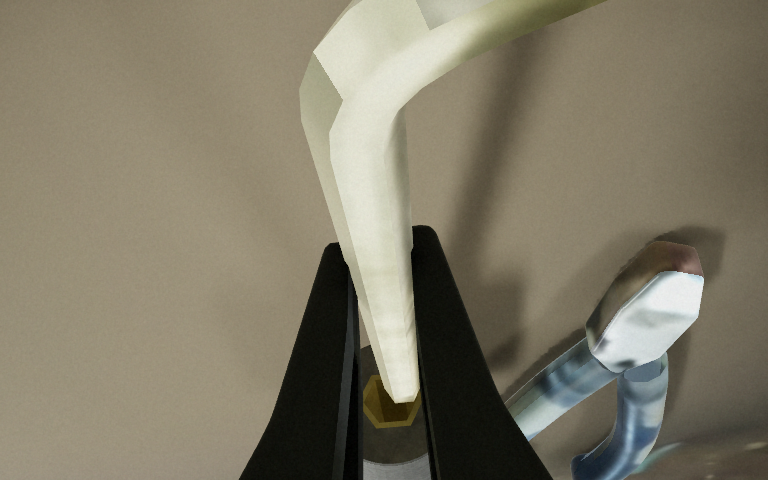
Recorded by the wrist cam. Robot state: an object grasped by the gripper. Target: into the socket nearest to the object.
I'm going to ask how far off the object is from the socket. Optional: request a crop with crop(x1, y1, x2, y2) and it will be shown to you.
crop(320, 320, 460, 460)
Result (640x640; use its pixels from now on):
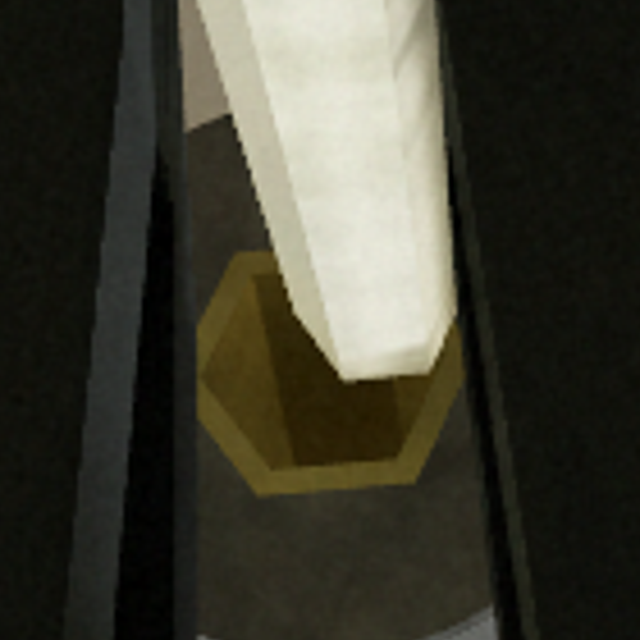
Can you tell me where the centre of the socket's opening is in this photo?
[323, 365]
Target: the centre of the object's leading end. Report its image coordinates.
[379, 302]
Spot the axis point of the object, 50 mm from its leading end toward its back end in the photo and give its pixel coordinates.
[348, 116]
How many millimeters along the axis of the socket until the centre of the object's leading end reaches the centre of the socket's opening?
2.4 mm
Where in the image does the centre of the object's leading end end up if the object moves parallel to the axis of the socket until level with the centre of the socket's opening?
[382, 319]
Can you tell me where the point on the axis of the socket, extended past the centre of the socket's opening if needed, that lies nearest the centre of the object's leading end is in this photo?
[320, 347]
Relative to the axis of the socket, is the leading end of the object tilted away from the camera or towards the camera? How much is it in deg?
away, 15.5°
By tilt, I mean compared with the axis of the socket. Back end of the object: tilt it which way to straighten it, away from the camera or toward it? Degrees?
Away from the camera, 15.5°
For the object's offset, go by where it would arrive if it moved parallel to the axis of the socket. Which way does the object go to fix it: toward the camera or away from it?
Toward the camera, 2.1 mm.
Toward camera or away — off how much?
2.1 mm away from the camera.
